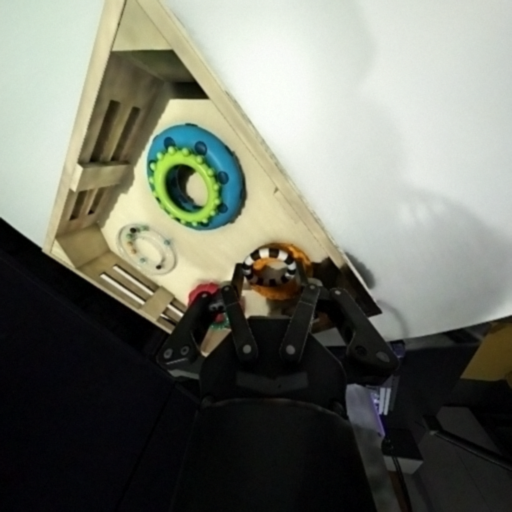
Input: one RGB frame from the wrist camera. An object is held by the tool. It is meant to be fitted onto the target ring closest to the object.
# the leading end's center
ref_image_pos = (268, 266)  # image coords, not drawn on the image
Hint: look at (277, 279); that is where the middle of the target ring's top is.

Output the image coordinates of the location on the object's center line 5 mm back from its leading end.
(268, 269)

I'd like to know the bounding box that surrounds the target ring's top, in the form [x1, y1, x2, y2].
[247, 253, 308, 300]

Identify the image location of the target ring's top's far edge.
(274, 300)

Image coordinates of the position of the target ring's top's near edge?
(280, 253)

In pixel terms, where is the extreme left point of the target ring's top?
(247, 275)

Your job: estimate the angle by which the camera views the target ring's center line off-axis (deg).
41

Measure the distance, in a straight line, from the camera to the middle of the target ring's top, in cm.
20.8 cm

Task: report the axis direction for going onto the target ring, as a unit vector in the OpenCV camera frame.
[0.16, -0.54, 0.83]

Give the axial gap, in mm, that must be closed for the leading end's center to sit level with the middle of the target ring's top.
8 mm

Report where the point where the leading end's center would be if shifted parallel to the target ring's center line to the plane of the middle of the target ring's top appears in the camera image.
(269, 262)

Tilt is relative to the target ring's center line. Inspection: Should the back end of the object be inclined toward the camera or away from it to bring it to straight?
The back end should be inclined 11° toward the camera.

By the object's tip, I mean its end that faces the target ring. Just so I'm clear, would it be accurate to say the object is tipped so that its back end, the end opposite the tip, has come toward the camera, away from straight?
No

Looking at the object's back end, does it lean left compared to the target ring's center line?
no

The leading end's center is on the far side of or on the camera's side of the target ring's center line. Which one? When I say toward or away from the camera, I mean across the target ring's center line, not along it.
camera's side

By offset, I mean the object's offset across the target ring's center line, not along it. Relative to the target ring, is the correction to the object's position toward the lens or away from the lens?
Away from the lens

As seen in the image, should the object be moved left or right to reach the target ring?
Right

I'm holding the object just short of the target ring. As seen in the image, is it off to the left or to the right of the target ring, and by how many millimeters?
To the left, 12 mm
